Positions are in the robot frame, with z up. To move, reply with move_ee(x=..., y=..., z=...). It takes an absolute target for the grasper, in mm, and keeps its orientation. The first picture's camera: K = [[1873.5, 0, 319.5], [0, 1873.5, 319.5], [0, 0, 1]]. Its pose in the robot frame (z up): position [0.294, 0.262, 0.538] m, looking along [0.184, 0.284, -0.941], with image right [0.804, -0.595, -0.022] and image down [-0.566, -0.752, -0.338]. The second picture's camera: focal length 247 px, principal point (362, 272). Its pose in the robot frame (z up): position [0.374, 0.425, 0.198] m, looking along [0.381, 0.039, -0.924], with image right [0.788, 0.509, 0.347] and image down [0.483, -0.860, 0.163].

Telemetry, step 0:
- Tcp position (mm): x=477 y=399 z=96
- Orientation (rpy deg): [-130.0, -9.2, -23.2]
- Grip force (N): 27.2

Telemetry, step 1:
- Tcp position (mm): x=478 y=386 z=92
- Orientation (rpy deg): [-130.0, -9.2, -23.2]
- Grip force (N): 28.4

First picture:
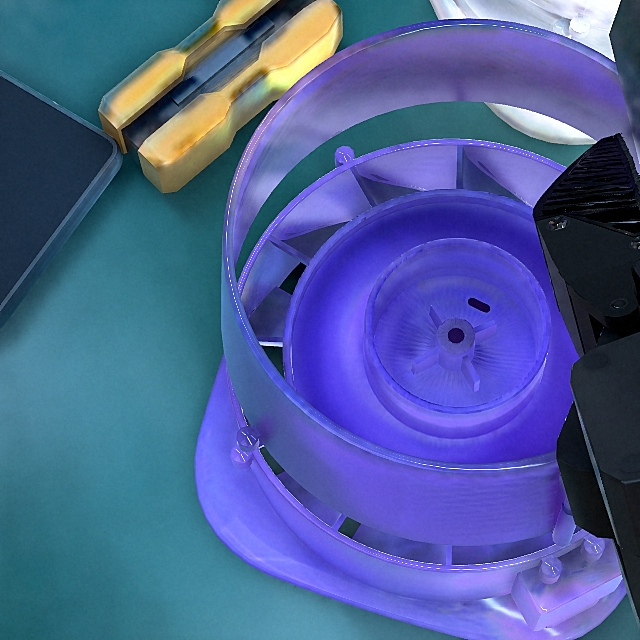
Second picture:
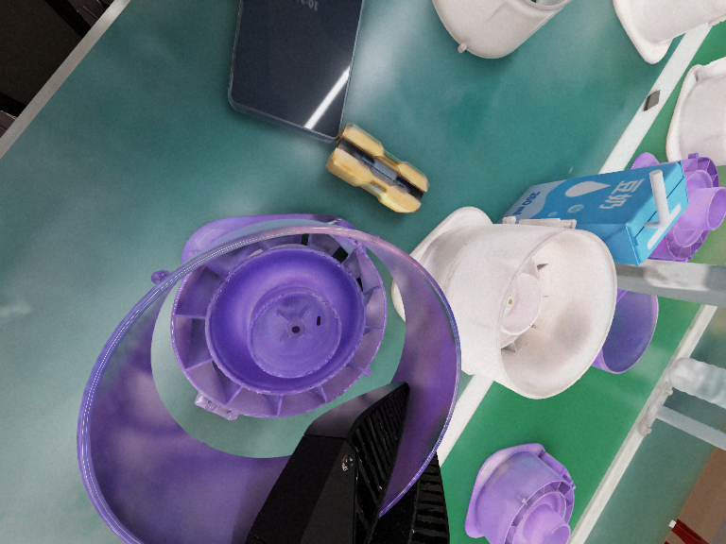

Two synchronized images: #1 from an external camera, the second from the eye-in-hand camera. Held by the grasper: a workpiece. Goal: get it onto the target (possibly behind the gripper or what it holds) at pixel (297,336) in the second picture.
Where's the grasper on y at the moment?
386
